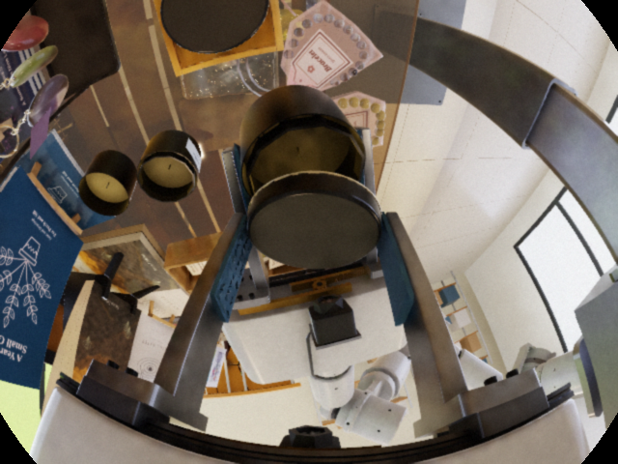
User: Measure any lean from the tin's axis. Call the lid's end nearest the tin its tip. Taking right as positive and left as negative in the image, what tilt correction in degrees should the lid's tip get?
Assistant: -15°
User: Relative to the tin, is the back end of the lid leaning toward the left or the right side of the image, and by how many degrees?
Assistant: Toward the left side, 15 degrees
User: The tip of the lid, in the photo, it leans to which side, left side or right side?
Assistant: right
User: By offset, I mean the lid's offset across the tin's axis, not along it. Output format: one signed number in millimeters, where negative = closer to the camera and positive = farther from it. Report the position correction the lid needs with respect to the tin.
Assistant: -17
